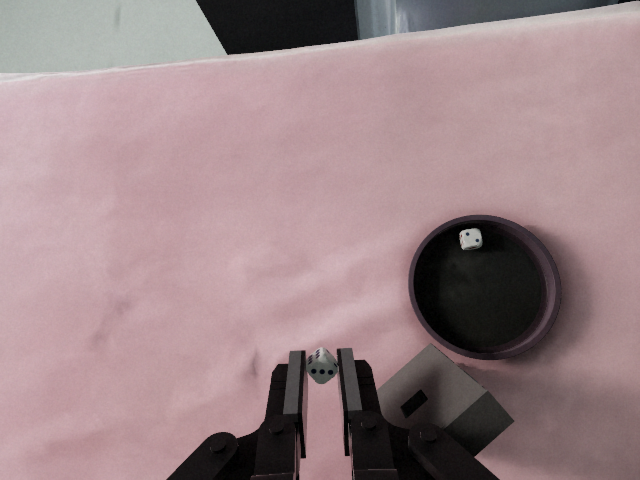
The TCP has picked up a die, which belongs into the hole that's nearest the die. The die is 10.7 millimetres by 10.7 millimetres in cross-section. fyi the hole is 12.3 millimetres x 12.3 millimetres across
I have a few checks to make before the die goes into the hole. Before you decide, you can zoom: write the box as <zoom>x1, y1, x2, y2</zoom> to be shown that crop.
<zoom>270, 290, 460, 480</zoom>
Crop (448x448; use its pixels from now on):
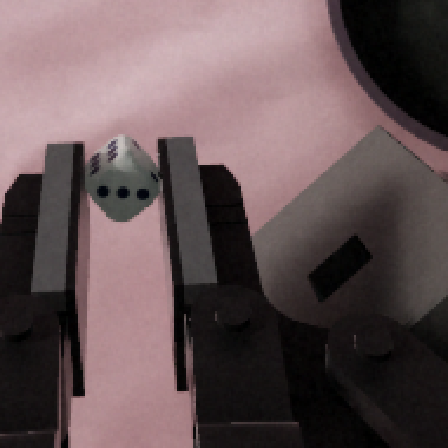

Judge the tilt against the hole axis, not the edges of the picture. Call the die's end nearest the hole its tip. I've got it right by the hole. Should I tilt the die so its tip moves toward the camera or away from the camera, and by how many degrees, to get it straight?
Tip toward the camera, 9.6°

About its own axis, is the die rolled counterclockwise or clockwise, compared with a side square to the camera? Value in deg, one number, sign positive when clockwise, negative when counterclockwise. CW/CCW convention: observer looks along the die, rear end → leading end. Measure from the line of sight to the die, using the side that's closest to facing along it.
17.8

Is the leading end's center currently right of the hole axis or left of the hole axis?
Left

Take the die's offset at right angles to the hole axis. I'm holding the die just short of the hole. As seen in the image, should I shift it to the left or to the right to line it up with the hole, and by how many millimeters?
To the right, 19 mm

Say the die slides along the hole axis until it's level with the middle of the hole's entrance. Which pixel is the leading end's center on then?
(255, 331)

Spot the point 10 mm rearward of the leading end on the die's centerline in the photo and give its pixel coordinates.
(106, 160)

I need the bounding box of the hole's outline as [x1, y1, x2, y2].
[306, 233, 373, 304]

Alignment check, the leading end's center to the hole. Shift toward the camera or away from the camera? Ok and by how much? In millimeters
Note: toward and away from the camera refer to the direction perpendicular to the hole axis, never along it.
Toward, 5 mm

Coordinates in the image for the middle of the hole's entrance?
(338, 267)

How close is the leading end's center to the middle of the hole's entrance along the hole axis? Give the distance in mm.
32 mm

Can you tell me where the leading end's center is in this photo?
(140, 198)

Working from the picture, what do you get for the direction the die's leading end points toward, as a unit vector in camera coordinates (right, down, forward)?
[0.63, 0.76, 0.15]

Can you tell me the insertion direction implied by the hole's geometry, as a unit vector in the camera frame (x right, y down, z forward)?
[0.65, 0.76, -0.01]

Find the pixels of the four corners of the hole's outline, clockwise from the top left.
(306, 276), (355, 233), (373, 257), (320, 304)

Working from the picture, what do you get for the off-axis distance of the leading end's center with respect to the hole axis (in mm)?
20 mm
